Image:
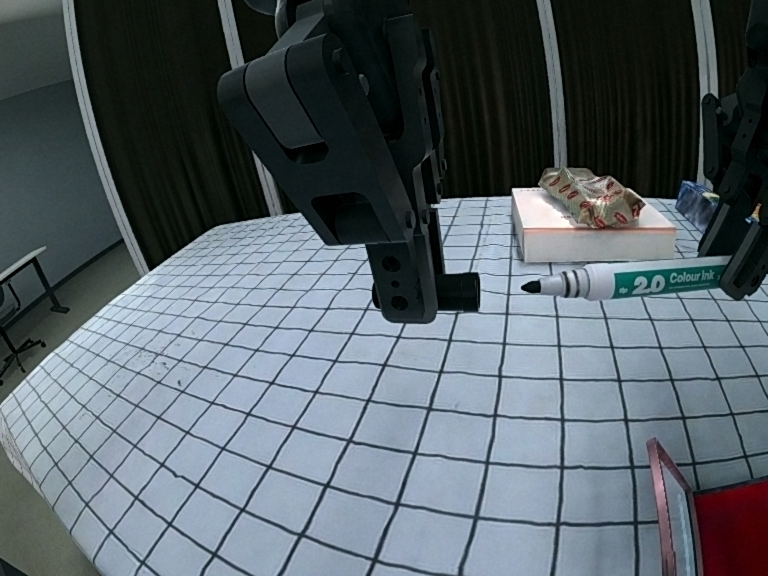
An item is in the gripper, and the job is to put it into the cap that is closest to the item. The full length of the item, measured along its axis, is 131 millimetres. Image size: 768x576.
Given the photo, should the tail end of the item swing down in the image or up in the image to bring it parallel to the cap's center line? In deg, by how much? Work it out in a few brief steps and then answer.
Leading end at (521,288)
50 mm back along its center line: (623,280)
If it were straight, that would be at (632,286)
The difference has a component of 6.8 px up in the image
At about 2.32 px/mm, that's 6.8 / 2.32 = 2.9 mm
Its tail end leans asin(2.9 / 50) = 3° that way, so its leading end points down in the image
Answer: down, 3 degrees

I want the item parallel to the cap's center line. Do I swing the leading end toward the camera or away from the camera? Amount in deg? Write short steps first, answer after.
If it were straight, the item would be seen about 92° from end-on
It's seen about 103° from end-on
Its tail end leans 103 - 92 = 11° away from the camera, so its leading end points toward the camera
Answer: away, 11 degrees

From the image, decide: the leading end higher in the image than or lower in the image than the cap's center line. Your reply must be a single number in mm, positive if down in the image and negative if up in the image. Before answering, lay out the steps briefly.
Leading end at (521,288), cap at (479,292)
Gap along the axis ≈ 17.4 mm
Pushed straight in, it lands at (480,288)
Its miss has a component of 3.6 px up in the image
Scale that way ≈ 2.43 px/mm
Offset = 3.6 / 2.43 = 1.5 mm
Answer: -1.5
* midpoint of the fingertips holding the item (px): (724,270)
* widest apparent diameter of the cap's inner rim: 32 px
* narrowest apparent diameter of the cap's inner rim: 3 px
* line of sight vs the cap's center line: 85 degrees
